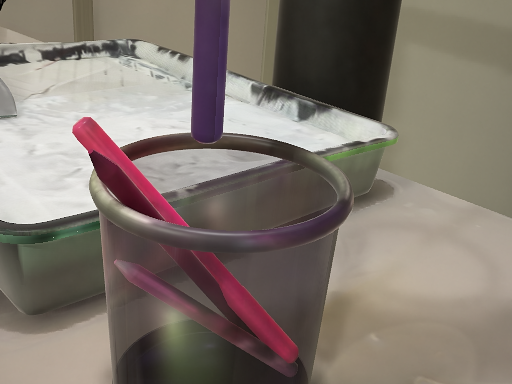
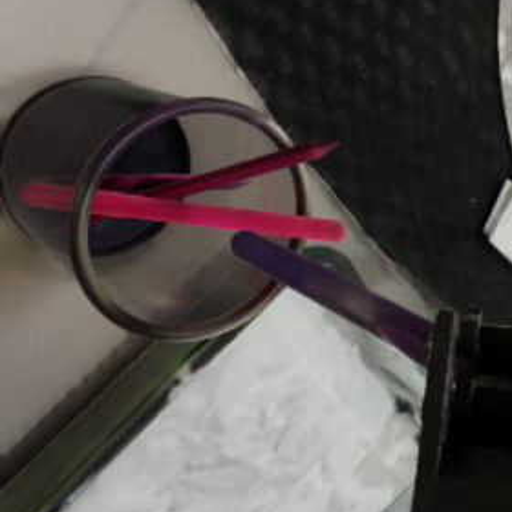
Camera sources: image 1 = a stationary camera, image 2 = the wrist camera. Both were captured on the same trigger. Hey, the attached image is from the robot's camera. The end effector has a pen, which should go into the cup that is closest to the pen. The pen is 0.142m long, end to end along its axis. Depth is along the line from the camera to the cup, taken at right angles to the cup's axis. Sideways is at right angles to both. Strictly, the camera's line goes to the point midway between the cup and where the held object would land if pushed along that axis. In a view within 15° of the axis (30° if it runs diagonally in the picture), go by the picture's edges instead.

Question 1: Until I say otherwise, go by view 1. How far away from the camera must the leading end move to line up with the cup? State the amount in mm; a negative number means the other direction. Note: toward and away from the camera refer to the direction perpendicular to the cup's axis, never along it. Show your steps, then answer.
View 1: leading end at (206, 140), cup at (224, 173)
View 2: leading end at (240, 241), cup at (208, 225)
Let g be the gap along the axis, d the offset away from view 1's camera, and s the offset to the right in view 1
s ≈ -6.9 mm
In view 1 it looks 11.3 mm out along the axis: 0.92 g + 0.38 d + 0.01 s = 11.3
In view 2 it looks -0.2 mm across the axis (down is positive): 0.86 d + 0.5 s = -0.2
Solving: g = 10.8 mm, d = 3.8 mm
Final answer: -3.8
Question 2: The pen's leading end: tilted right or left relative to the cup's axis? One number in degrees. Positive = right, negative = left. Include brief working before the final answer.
Leading end at (206, 140)
30 mm back along its center line: (210, 55)
If it were straight, that would be at (209, 55)
The difference has a component of 1.0 px right
At about 3.03 px/mm, that's 1.0 / 3.03 = 0.3 mm
Its back end leans asin(0.3 / 30) = 1° that way, so its leading end points left
Final answer: -1
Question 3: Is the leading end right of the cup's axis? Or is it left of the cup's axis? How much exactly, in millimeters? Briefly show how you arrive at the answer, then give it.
Leading end at (206, 140), cup at (224, 173)
Gap along the axis ≈ 10.7 mm
Pushed straight in, it lands at (205, 168)
Its miss has a component of 19.5 px left
Scale that way ≈ 2.81 px/mm
Offset = 19.5 / 2.81 = 6.9 mm
Final answer: 6.9 mm left
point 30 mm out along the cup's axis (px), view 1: (228, 91)
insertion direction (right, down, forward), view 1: [-0.07, 0.91, 0.41]
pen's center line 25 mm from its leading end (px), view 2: (278, 262)
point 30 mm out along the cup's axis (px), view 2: (253, 249)
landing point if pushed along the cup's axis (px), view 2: (225, 233)
